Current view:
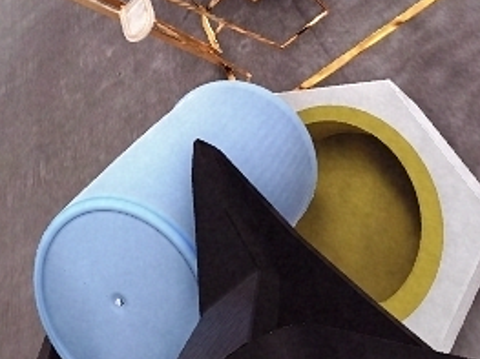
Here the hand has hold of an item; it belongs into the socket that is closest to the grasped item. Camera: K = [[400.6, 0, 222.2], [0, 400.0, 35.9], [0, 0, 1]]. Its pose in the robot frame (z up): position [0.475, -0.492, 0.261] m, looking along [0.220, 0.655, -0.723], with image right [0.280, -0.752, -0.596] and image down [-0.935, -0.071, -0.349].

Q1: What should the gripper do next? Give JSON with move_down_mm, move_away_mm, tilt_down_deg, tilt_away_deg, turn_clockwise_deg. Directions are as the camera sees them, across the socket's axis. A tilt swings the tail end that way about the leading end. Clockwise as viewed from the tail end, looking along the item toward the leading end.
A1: {"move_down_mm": 15.3, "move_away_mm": -38.4, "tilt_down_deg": -24, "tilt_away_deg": 21, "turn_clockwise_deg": 0}
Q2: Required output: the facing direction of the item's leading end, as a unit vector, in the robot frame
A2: [0.35, 0.39, -0.85]
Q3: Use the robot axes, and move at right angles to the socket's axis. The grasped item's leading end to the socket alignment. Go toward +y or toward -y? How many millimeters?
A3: 40 mm -y
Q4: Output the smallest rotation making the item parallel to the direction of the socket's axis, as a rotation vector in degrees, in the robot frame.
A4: [-24, 21, 0]
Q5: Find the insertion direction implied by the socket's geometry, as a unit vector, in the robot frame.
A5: [0.00, 0.00, -1.00]
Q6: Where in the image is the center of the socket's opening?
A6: (326, 208)
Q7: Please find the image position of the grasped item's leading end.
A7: (234, 160)
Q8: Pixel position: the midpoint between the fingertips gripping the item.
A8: (143, 206)
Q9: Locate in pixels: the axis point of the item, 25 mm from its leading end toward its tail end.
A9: (218, 179)
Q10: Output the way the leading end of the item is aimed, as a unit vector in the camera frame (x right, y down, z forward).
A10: [0.31, -0.06, 0.95]
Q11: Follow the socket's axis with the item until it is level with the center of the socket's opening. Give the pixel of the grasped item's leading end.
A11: (264, 167)
